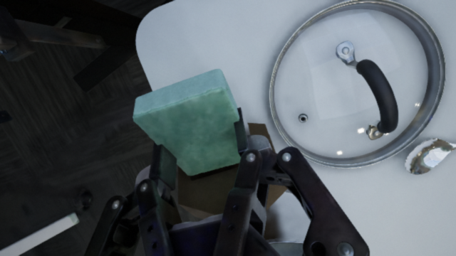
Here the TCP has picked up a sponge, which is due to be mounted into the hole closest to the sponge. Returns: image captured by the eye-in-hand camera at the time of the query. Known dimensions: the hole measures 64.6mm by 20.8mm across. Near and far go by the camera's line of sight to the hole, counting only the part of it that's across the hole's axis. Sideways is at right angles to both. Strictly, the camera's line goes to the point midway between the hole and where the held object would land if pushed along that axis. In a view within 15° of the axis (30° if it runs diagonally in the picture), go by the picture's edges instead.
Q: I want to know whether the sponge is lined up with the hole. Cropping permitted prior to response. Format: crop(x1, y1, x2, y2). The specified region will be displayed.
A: crop(140, 60, 300, 220)
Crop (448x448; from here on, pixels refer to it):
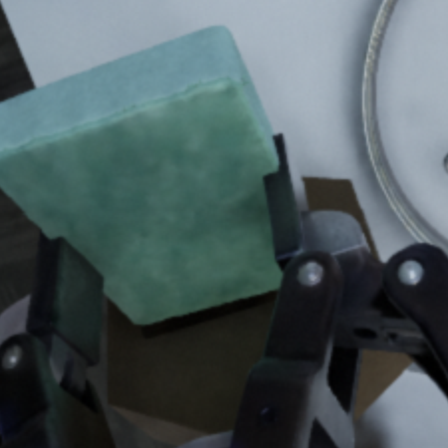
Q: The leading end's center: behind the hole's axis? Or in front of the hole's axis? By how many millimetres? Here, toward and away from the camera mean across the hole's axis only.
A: 1.6 mm in front
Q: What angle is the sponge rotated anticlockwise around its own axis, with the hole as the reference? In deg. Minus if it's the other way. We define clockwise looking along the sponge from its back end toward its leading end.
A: -2.2
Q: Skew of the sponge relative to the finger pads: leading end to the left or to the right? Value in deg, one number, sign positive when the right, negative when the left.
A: -0.2
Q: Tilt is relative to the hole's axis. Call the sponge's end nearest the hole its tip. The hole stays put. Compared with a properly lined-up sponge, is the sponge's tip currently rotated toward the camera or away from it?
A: The tip is rotated 1.6° away from the camera.
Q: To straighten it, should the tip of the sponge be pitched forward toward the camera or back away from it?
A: The tip should be pitched forward toward the camera.
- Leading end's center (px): (229, 281)
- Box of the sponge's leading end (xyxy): [144, 234, 321, 324]
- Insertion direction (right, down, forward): [0.34, 0.60, 0.72]
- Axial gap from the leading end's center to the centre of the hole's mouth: 5.1 mm
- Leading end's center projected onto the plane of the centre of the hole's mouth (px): (235, 289)
